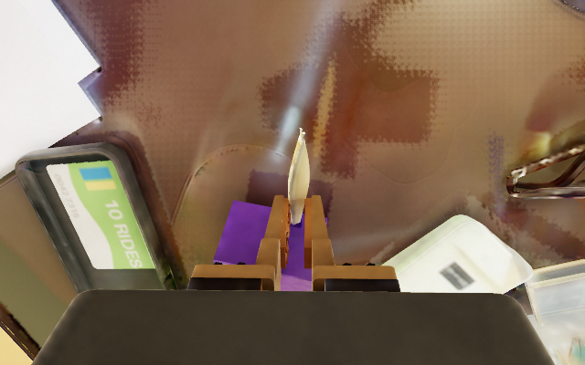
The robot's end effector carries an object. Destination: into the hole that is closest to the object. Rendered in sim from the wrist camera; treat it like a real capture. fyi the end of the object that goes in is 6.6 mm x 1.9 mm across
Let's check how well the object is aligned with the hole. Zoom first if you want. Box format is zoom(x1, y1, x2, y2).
zoom(240, 180, 340, 280)
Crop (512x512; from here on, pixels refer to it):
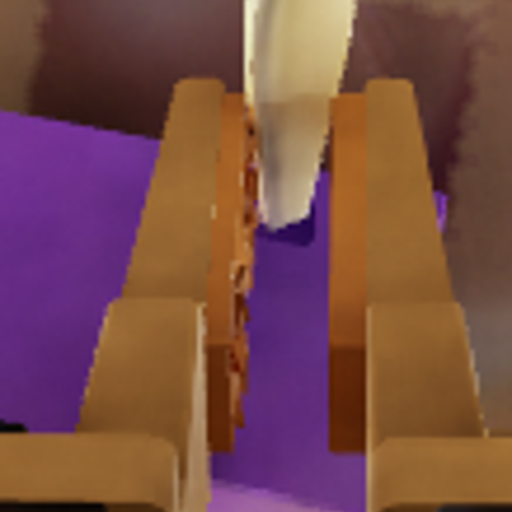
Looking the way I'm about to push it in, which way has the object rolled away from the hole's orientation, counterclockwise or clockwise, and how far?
Counterclockwise, 37°.
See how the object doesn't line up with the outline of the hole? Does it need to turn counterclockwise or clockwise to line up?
clockwise
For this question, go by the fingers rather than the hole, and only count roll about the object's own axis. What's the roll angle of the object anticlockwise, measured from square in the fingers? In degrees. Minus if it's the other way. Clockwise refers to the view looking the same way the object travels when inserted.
+26
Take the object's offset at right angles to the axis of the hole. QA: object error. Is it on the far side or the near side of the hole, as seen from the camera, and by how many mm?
Near side, 8 mm
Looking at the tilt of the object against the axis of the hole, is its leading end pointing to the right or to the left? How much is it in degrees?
2° left
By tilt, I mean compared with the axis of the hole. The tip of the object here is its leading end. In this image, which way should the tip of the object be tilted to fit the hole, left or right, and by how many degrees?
Right, 2 degrees
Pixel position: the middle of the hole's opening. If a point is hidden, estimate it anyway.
(272, 219)
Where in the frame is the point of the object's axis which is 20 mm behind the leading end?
(292, 109)
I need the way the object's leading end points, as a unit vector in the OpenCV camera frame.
[-0.03, 0.57, 0.82]
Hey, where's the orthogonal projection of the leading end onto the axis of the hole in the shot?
(273, 143)
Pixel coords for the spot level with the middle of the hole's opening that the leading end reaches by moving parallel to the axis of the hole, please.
(283, 290)
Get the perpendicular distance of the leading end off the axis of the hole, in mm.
9
